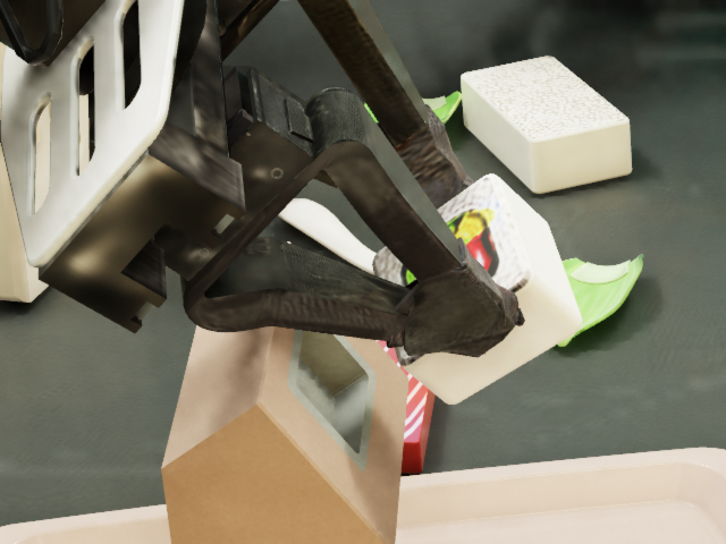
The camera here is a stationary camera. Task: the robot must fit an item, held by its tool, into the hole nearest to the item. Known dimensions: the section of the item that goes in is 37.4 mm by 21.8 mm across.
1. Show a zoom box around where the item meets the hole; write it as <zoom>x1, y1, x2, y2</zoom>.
<zoom>230, 94, 680, 544</zoom>
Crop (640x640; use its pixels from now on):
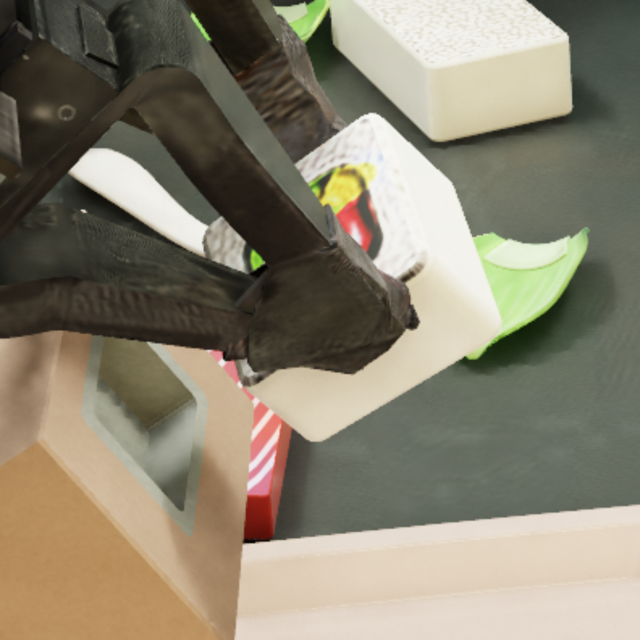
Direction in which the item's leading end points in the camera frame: [-0.79, 0.52, 0.31]
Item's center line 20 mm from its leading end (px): [351, 276]
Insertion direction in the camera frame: [-0.78, 0.54, 0.32]
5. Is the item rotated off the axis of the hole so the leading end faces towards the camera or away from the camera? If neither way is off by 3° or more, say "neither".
neither
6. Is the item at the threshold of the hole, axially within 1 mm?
No
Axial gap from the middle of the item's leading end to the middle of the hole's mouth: 23.2 mm
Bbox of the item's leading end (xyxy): [195, 232, 312, 450]
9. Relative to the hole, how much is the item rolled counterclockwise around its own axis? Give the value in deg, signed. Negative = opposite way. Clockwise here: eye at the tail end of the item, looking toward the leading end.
23
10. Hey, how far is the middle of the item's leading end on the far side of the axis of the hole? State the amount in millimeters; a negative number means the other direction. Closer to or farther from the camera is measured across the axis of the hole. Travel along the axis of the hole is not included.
-3.8
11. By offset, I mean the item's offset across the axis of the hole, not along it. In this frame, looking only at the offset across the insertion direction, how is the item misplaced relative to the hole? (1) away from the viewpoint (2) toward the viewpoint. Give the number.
2
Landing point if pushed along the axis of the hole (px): [142, 414]
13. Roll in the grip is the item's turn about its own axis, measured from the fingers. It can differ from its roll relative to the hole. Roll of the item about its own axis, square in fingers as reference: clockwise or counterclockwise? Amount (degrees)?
10° counterclockwise
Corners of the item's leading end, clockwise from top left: [195, 232], [267, 294], [312, 450], [237, 389]
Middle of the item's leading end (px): [253, 340]
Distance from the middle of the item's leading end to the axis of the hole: 3.8 mm
